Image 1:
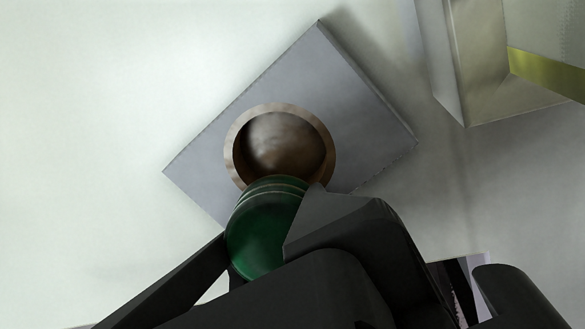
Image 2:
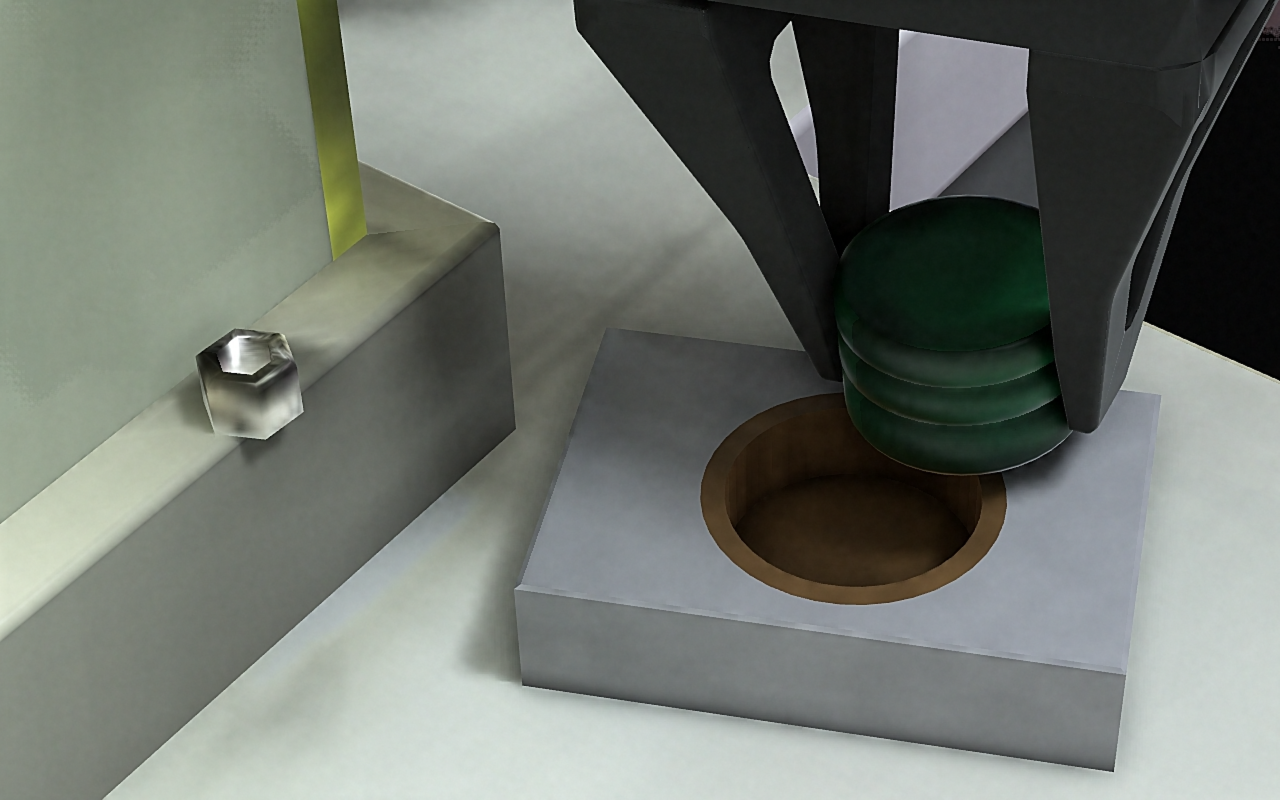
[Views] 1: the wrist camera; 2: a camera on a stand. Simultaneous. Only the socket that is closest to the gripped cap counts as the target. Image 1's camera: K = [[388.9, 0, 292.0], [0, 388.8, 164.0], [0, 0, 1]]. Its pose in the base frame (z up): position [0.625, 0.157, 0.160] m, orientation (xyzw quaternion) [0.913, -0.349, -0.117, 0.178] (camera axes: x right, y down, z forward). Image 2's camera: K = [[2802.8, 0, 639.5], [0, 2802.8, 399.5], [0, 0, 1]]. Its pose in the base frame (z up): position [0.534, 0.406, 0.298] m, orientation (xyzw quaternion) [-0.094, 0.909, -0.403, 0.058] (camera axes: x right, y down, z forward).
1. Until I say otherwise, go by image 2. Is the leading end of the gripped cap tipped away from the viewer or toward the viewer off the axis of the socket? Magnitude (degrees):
1° away
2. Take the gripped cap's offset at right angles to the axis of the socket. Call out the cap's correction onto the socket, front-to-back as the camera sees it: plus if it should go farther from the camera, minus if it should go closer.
-14.6 mm
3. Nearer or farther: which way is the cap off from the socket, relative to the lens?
Farther
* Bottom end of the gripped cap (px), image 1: (280, 215)
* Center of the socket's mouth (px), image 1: (279, 157)
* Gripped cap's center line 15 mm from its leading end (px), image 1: (277, 235)
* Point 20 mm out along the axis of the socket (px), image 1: (271, 181)
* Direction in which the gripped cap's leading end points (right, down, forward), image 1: [0.05, -0.34, 0.94]
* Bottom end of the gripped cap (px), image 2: (967, 392)
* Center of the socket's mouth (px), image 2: (853, 494)
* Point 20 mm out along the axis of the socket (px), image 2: (856, 387)
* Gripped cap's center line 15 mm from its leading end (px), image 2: (963, 312)
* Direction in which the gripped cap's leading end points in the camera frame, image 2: [0.12, 0.73, 0.67]
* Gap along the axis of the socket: 7.0 mm
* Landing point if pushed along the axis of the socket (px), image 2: (965, 429)
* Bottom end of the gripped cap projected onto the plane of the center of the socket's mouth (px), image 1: (282, 206)
